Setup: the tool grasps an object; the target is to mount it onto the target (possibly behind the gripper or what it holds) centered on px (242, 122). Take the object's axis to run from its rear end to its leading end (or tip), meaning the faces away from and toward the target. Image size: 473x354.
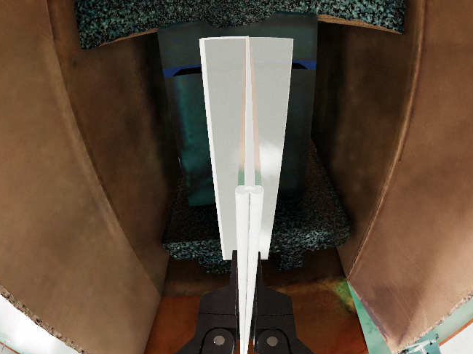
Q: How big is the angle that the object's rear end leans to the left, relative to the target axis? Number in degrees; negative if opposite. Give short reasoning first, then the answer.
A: Leading end at (246, 185)
50 mm back along its center line: (247, 245)
If it were straight, that would be at (249, 239)
The difference has a component of 1.8 px to the left
At about 1.75 px/mm, that's 1.8 / 1.75 = 1.0 mm
Its rear end leans asin(1.0 / 50) = 1° that way, so its leading end points to the right
Answer: 1
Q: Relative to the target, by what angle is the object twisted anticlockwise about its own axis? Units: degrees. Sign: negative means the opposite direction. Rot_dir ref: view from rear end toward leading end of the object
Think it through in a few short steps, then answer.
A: Across its leading end, its midline runs from (214, 186) to (277, 185)
Matched to the target, that would run from (214, 186) to (278, 185)
So it's rolled about 2° clockwise
Answer: -2
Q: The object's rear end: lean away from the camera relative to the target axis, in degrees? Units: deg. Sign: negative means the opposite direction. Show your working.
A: Leading end at (246, 185)
50 mm back along its center line: (247, 245)
If it were straight, that would be at (249, 239)
The difference has a component of 6.7 px further from the camera
At about 1.12 px/mm, that's 6.7 / 1.12 = 6.0 mm
Its rear end leans asin(6.0 / 50) = 7° that way, so its leading end points nearer to the camera
Answer: 7
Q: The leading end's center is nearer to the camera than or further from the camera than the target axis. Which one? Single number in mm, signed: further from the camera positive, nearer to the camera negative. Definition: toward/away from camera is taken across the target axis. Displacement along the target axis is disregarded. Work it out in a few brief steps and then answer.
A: Leading end at (246, 185), target at (242, 122)
Gap along the axis ≈ 117.0 mm
Pushed straight on, it lands at (242, 122)
Its miss has a component of 0.3 px nearer to the camera
Scale that way ≈ 0.83 px/mm
Offset = 0.3 / 0.83 = 0.4 mm
Answer: -0.4
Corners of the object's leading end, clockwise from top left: (199, 37), (292, 37), (267, 258), (223, 258)
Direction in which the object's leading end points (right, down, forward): [0.01, -0.76, 0.66]
